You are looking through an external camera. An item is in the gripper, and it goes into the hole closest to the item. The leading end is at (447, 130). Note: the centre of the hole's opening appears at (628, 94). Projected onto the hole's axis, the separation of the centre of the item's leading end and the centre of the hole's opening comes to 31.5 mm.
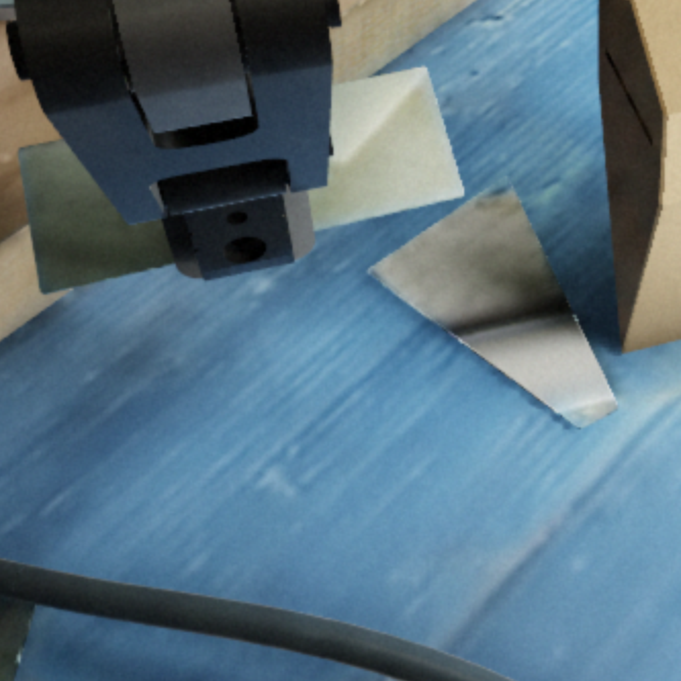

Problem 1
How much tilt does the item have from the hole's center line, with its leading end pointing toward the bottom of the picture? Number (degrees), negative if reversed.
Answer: 0
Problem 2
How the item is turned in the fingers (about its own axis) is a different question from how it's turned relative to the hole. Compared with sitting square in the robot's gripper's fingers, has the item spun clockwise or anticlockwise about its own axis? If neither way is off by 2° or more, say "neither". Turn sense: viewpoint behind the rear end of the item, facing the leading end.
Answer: clockwise
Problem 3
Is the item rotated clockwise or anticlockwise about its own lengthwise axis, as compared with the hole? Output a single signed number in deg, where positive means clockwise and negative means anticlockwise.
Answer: 29
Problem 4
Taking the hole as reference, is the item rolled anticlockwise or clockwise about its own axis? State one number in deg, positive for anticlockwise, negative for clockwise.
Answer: -29
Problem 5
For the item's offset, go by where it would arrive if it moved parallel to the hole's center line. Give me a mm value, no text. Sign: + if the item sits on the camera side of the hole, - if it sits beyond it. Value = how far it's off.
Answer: -3.6
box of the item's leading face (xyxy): [431, 66, 464, 195]
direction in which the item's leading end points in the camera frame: [0.96, -0.22, 0.16]
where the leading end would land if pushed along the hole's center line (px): (622, 93)
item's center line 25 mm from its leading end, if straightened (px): (303, 160)
